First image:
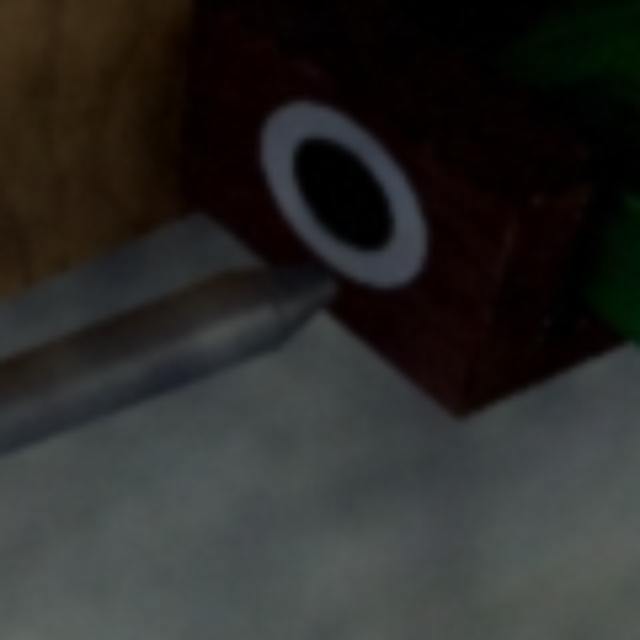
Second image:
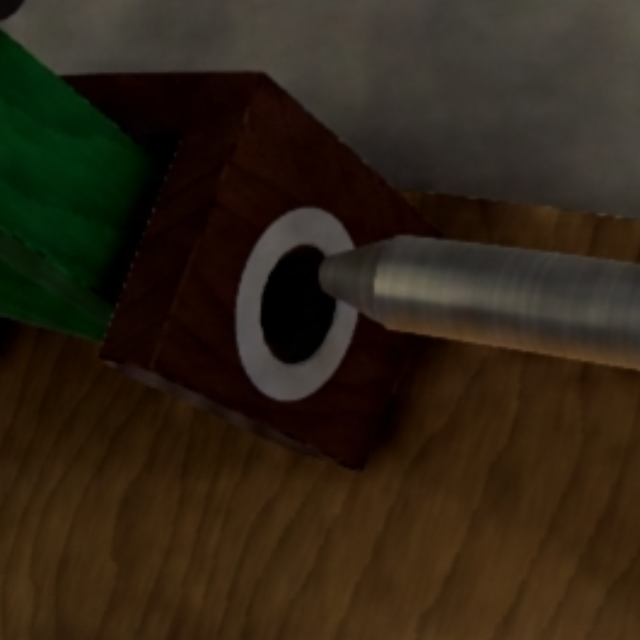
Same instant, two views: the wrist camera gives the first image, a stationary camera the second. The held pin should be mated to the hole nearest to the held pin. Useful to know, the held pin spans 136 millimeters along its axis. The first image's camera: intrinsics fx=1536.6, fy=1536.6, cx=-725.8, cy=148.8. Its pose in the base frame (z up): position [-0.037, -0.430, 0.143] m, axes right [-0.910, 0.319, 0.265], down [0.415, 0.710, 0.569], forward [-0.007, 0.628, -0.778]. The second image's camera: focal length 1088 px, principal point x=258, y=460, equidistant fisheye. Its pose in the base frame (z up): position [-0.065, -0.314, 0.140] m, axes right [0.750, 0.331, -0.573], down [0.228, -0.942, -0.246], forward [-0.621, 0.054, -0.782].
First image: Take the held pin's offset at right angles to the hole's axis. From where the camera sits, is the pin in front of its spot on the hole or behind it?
in front
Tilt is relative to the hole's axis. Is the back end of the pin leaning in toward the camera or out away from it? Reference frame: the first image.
away
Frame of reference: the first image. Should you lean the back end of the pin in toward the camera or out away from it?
toward
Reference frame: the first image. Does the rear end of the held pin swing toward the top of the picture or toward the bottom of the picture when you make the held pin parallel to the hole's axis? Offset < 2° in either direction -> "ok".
down
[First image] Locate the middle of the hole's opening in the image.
x=341, y=193
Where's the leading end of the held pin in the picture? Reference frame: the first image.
x=328, y=280
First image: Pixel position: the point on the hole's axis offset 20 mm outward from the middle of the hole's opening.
x=166, y=271
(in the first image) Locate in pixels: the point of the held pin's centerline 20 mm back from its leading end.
x=136, y=355
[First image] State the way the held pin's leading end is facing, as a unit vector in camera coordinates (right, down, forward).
[0.91, -0.40, -0.12]
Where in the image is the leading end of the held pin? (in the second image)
x=326, y=273
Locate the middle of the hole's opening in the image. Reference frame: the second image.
x=300, y=304
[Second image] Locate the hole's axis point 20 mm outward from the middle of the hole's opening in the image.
x=460, y=335
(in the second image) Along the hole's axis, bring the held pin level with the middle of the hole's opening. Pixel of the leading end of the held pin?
x=266, y=264
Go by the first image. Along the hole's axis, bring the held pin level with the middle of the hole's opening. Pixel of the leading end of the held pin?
x=398, y=248
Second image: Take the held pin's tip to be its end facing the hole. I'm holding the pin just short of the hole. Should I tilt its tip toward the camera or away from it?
Away from the camera.
